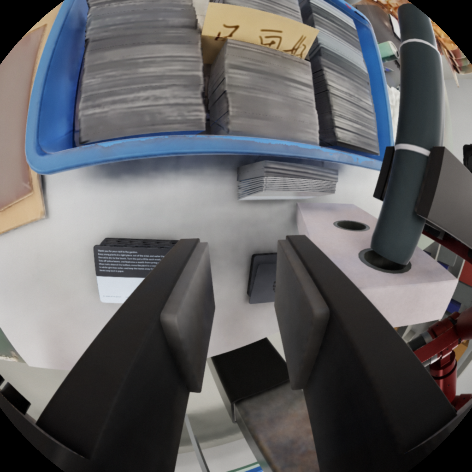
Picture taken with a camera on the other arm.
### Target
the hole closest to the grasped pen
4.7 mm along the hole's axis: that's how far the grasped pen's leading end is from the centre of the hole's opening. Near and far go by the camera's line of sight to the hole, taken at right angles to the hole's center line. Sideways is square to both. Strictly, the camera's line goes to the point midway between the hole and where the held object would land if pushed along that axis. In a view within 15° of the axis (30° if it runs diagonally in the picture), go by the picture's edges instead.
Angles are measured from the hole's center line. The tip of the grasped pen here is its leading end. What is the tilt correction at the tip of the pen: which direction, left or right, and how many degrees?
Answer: Right, 11°
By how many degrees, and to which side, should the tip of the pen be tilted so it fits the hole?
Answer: 11° to the right
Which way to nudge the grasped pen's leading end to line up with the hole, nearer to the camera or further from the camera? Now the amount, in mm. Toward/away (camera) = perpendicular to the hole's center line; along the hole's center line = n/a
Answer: Further, 4.7 mm
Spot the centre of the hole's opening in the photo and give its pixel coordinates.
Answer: [385, 259]
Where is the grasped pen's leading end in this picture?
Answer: [388, 254]
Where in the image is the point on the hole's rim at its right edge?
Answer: [406, 264]
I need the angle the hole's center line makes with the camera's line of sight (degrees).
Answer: 68°
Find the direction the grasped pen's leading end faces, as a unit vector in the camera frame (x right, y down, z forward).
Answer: [-0.19, 0.92, 0.35]
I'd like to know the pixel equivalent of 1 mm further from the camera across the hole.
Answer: 0.8
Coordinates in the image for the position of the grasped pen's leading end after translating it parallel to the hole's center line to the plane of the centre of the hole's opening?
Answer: [386, 263]
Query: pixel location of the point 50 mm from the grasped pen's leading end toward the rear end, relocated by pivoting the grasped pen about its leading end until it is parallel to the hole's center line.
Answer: [398, 142]
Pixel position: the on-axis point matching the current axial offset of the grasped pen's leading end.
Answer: [387, 250]
